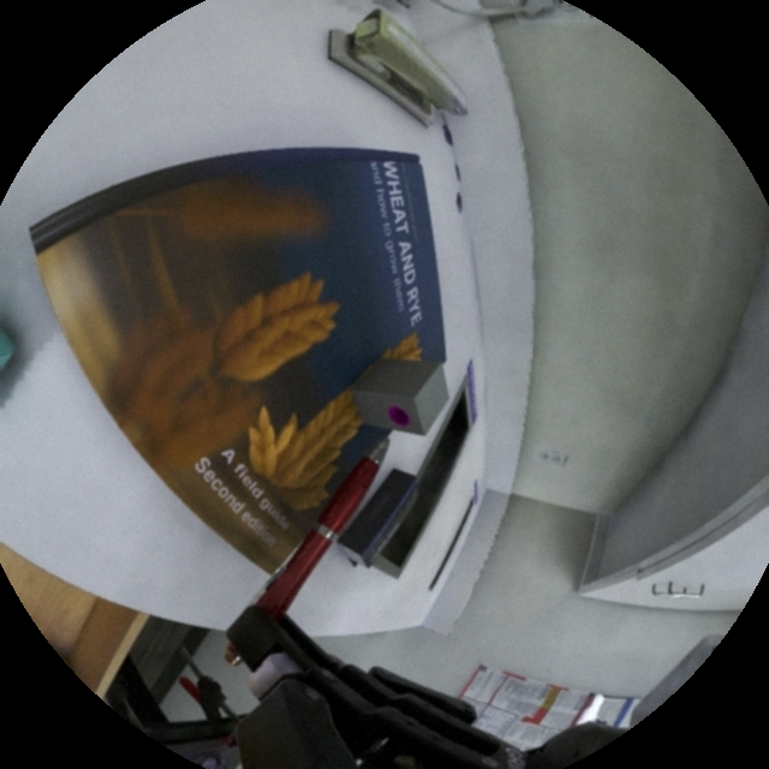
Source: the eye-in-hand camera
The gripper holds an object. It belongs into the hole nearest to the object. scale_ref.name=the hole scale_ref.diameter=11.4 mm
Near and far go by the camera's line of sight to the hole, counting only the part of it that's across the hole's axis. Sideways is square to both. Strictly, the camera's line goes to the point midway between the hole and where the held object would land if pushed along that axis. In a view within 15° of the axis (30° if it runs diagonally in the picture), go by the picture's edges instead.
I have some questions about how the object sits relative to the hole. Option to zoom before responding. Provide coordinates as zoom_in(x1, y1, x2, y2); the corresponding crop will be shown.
zoom_in(330, 380, 460, 510)
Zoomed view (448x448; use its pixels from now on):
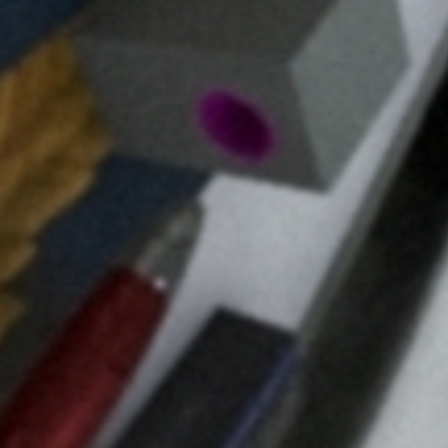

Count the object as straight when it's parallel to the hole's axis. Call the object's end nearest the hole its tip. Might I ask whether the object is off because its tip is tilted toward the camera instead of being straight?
Yes

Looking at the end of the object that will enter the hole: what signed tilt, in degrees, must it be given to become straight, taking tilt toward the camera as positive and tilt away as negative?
-8°
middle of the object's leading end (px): [195, 202]
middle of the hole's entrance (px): [235, 126]
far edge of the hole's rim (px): [222, 143]
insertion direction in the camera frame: [0.52, -0.56, 0.64]
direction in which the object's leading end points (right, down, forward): [0.50, -0.68, 0.54]
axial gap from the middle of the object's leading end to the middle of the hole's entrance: 15.4 mm
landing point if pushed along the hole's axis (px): [247, 135]
